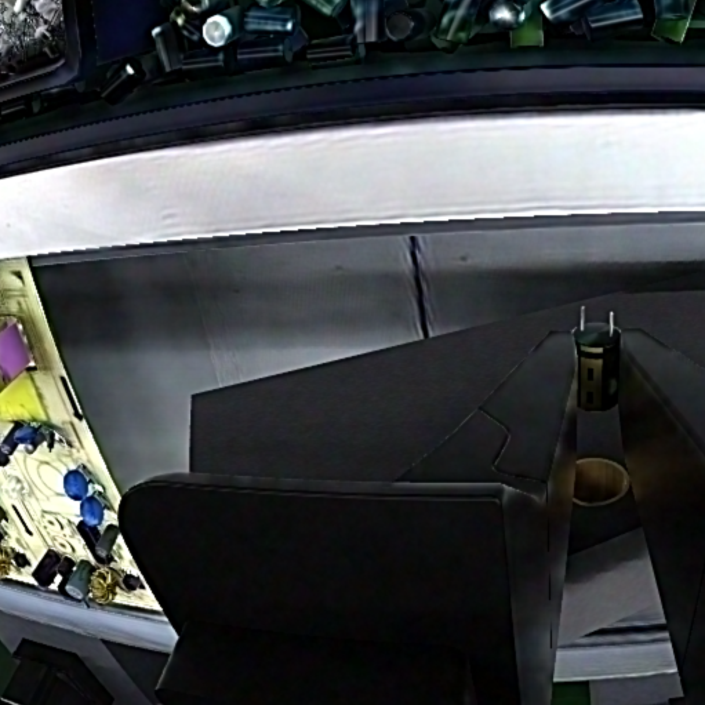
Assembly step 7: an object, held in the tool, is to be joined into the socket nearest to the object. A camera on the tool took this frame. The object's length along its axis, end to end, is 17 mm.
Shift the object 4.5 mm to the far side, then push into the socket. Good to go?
Not yet. That move goes the wrong way. Shift the object 4.5 mm to the near side. Then slide it straight in.
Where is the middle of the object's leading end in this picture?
[595, 400]
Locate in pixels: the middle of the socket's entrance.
[594, 481]
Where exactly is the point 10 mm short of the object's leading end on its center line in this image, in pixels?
[596, 350]
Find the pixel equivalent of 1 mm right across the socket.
5.6
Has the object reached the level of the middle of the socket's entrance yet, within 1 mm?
No
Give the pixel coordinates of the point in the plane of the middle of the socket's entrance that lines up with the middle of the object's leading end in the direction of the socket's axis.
[594, 465]
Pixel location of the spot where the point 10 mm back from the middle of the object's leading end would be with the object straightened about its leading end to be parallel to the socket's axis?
[596, 350]
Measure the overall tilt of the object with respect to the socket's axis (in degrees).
0
